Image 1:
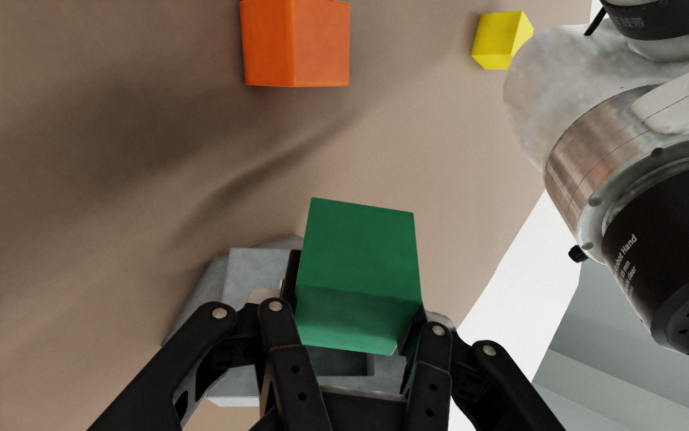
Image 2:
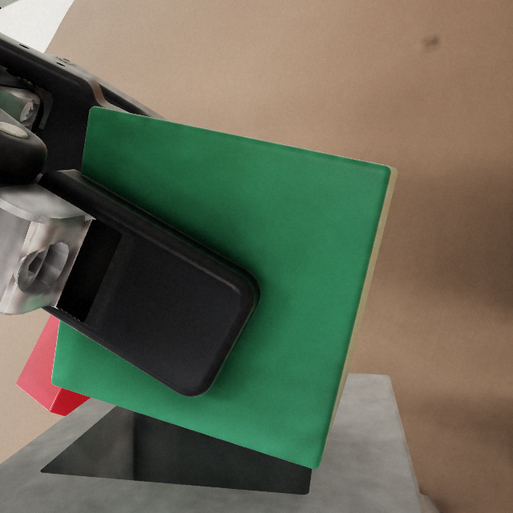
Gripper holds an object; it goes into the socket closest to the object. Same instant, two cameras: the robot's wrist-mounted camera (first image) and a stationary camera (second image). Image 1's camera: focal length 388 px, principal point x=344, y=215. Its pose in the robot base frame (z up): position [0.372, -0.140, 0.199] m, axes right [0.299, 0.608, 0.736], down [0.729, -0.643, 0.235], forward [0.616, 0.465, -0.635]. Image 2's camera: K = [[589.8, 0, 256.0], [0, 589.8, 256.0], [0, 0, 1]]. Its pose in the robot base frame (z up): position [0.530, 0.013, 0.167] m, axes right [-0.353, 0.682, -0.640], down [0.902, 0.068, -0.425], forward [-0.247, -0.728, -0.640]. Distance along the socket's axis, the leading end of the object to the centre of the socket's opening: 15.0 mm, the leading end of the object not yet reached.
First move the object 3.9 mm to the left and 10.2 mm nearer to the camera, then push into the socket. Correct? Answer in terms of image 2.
Not yet. That move goes the wrong way. Tilt the object's tail end 10° to the left and 7° further from the camera, pivoting on its leading end. Twist it 5° anticlockwise, as seen from its tail end. Shift the object 3.9 mm to the left and 10.2 mm further from the camera. Then push it straight in.
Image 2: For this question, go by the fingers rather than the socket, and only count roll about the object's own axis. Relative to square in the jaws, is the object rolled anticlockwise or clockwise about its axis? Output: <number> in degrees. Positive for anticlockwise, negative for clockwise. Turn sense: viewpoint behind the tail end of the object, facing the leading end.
0
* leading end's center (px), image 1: x=343, y=304
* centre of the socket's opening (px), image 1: x=324, y=325
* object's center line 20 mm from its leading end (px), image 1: x=350, y=282
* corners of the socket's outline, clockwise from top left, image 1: x=280, y=279, x=369, y=281, x=374, y=376, x=272, y=376
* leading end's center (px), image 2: x=220, y=378
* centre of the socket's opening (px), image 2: x=202, y=431
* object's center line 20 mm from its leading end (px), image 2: x=239, y=284
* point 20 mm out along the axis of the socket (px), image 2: x=202, y=342
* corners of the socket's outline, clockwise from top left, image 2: x=37, y=472, x=133, y=390, x=320, y=402, x=308, y=495
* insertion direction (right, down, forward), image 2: [-0.01, 1.00, 0.08]
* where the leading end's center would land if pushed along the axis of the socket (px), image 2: x=220, y=449
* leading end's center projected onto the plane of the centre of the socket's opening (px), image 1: x=341, y=314
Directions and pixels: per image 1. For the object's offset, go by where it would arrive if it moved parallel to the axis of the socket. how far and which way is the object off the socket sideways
7.9 mm right
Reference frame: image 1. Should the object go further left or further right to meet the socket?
left
